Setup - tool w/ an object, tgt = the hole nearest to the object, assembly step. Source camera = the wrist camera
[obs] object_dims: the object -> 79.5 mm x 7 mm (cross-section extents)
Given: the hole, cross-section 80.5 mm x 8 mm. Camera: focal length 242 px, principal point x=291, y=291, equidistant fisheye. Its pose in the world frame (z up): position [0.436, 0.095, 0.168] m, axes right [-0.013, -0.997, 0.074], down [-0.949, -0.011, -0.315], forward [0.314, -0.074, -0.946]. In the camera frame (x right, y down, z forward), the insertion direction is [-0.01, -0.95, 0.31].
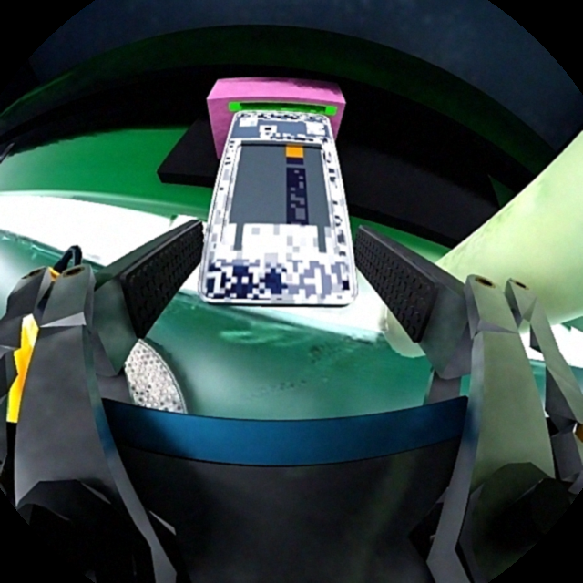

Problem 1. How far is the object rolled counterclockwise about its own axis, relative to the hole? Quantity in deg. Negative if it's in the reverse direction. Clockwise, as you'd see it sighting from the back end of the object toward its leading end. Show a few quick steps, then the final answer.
Across its leading end, its midline runs from x=239, y=113 to x=323, y=117
Matched to the hole, that would run from x=239, y=114 to x=323, y=117
So it's rolled about 1° clockwise
Answer: -1
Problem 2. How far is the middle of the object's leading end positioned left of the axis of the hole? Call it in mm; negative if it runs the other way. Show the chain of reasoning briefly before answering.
Leading end at x=281, y=114, hole at x=282, y=106
Gap along the axis ≈ 22.9 mm
Pushed straight in, it lands at x=282, y=103
Its miss has a component of 0.8 px left
Scale that way ≈ 1.09 px/mm
Offset = 0.8 / 1.09 = 0.7 mm
Answer: 0.7
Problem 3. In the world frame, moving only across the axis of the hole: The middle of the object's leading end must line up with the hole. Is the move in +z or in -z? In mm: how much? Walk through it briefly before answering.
Move right ≈ 0.7 mm, along [0.00, -1.00, 0.03]
Move away from the camera ≈ 3.8 mm, along [0.00, -0.03, -1.00]
z: 0.7 × 0.03 + 3.8 × -1.0 = -3.8 mm
Answer: -z, 3.8 mm
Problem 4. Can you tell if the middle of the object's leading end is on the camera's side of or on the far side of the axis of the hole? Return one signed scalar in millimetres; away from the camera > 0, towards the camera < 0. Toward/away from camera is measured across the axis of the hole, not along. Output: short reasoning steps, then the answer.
Leading end at x=281, y=114, hole at x=282, y=106
Gap along the axis ≈ 22.9 mm
Pushed straight in, it lands at x=282, y=103
Its miss has a component of 3.3 px towards the camera
Scale that way ≈ 0.87 px/mm
Offset = 3.3 / 0.87 = 3.8 mm
Answer: -3.8
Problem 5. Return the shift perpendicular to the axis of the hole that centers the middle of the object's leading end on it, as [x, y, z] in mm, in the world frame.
[0.0, -0.8, -3.8]
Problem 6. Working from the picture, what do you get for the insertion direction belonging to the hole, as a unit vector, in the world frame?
[1.00, 0.00, 0.00]
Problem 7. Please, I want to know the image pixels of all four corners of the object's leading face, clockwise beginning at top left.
x=239, y=110, x=324, y=114, x=322, y=120, x=239, y=117
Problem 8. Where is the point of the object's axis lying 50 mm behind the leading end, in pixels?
x=280, y=146
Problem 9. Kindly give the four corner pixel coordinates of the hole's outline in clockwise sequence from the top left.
x=239, y=102, x=326, y=106, x=325, y=113, x=240, y=109
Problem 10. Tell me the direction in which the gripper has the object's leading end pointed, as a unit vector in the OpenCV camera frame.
[-0.01, -0.95, 0.32]
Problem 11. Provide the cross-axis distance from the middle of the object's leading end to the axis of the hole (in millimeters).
3.9 mm
